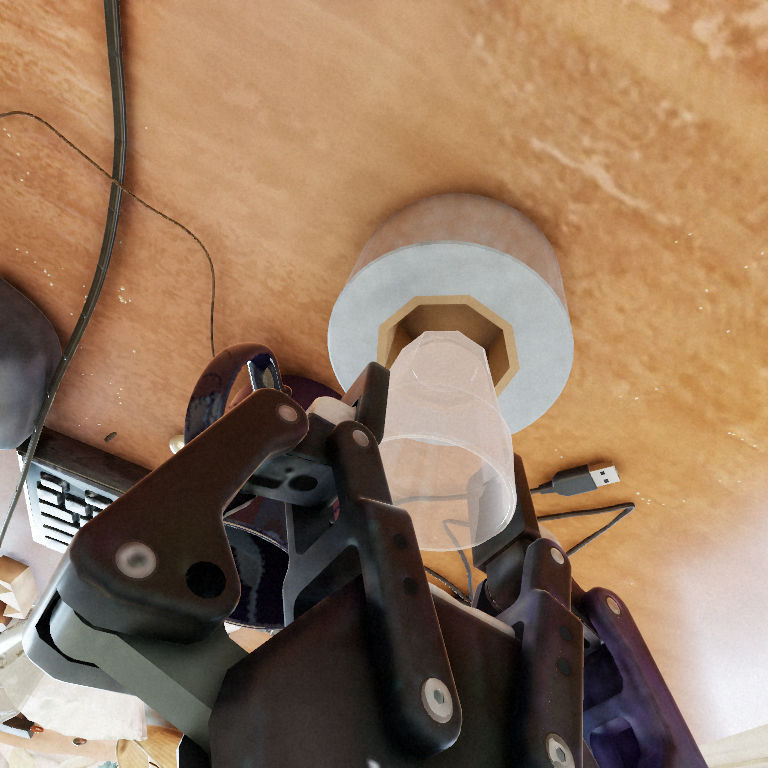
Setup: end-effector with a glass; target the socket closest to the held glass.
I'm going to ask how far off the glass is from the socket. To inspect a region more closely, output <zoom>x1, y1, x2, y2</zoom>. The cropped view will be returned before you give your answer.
<zoom>290, 190, 630, 530</zoom>
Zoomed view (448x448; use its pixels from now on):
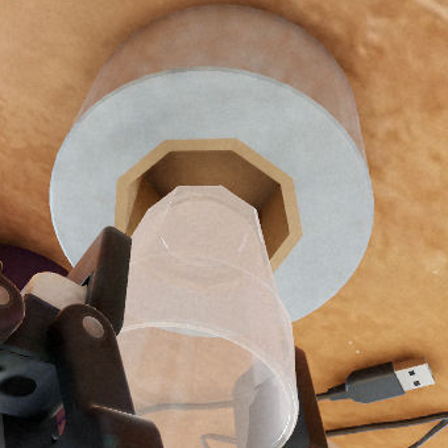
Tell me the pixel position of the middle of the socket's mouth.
(204, 221)
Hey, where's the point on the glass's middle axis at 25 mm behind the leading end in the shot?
(194, 289)
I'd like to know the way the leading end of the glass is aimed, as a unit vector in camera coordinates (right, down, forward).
[0.17, -0.62, 0.77]
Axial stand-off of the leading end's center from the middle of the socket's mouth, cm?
0.26 cm
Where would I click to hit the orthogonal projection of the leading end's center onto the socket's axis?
(204, 226)
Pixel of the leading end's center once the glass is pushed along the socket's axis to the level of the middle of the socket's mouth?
(203, 226)
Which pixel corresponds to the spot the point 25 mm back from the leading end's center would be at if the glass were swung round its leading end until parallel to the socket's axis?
(194, 287)
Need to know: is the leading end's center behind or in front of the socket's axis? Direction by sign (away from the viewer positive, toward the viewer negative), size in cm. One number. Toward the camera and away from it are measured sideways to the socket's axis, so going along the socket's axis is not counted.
+0.19
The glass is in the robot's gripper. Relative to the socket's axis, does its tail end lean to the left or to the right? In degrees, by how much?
0°
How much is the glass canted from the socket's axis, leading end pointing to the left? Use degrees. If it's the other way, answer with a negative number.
0
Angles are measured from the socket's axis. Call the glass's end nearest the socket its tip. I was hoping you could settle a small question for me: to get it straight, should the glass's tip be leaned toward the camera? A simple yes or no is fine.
No
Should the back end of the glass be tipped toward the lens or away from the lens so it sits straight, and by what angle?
Toward the lens, 2°
